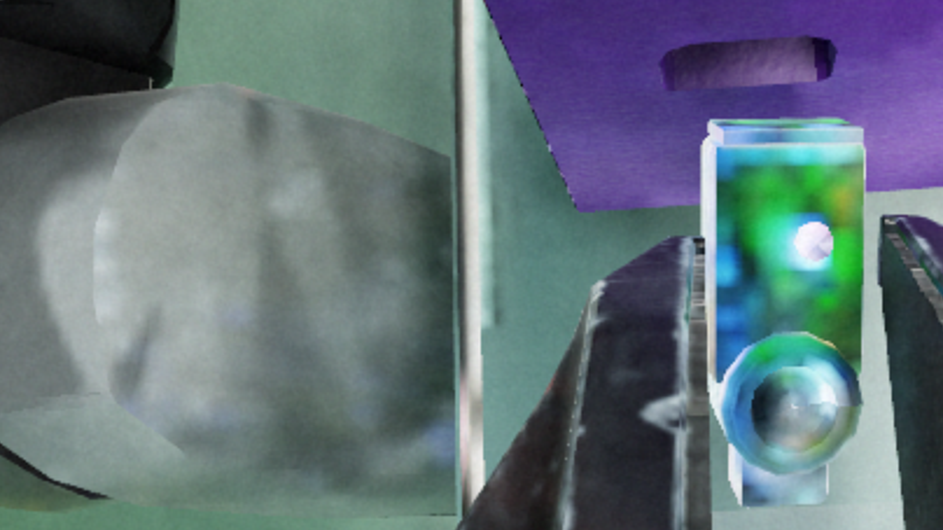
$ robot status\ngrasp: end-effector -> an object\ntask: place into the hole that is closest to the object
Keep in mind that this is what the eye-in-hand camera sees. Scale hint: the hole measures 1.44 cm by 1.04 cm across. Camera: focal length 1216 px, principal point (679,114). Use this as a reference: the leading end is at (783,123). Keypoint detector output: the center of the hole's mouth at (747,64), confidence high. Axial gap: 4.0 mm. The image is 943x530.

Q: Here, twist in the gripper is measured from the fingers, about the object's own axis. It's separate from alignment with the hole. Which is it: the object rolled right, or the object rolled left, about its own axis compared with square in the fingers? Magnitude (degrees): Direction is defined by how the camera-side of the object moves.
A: 8.4 deg right

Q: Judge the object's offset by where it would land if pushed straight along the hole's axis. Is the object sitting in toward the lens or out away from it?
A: out

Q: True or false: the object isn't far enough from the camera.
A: False

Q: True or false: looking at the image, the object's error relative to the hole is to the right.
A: True

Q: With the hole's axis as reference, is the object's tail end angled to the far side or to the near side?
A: far side

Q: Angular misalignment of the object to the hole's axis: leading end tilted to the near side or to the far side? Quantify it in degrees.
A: 24.3 deg to the near side

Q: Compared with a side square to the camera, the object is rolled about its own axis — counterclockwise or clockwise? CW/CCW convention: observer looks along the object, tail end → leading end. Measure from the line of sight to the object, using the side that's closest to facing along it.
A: clockwise

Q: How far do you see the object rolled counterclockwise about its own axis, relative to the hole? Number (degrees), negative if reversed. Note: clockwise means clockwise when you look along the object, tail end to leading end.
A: -8.2

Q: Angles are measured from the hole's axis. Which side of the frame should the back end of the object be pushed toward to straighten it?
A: Right

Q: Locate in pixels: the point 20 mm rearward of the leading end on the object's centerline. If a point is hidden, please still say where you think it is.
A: (782,356)

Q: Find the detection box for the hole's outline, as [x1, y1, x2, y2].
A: [659, 36, 836, 90]

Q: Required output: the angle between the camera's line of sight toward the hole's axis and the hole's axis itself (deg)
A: 68.9

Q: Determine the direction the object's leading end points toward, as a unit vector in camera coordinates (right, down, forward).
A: [0.00, -1.00, -0.10]

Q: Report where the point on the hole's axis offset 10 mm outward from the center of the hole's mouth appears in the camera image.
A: (757,181)

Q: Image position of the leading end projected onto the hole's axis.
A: (751,110)

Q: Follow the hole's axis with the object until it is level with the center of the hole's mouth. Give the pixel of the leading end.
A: (779,78)
